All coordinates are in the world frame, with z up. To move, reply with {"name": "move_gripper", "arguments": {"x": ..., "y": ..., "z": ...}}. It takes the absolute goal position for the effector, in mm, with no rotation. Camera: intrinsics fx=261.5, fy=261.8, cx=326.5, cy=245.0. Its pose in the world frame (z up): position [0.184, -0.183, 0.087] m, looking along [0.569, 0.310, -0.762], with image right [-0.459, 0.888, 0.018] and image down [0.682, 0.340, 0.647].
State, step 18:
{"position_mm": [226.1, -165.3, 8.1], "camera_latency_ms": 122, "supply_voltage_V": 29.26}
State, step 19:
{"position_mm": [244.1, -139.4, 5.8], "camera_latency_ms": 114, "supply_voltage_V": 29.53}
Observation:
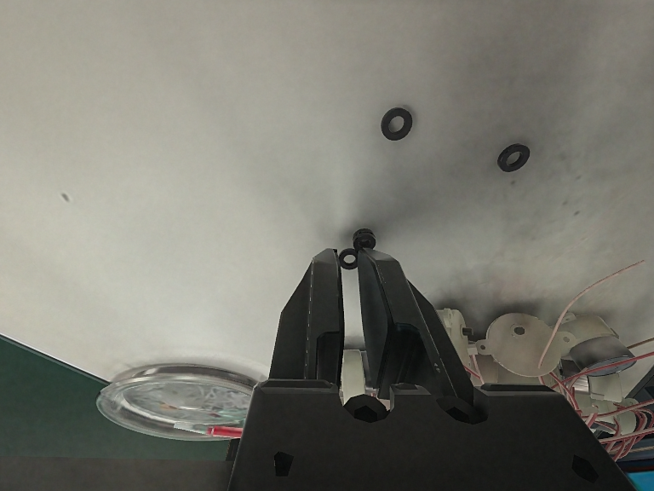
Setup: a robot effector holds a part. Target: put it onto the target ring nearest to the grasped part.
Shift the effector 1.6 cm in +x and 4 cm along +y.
{"name": "move_gripper", "arguments": {"x": 260.1, "y": -99.4, "z": 5.8}}
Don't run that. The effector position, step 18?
[226.1, -165.3, 8.1]
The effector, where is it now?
[244.1, -139.4, 5.8]
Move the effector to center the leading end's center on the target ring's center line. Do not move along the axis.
{"name": "move_gripper", "arguments": {"x": 236.5, "y": -136.4, "z": 5.8}}
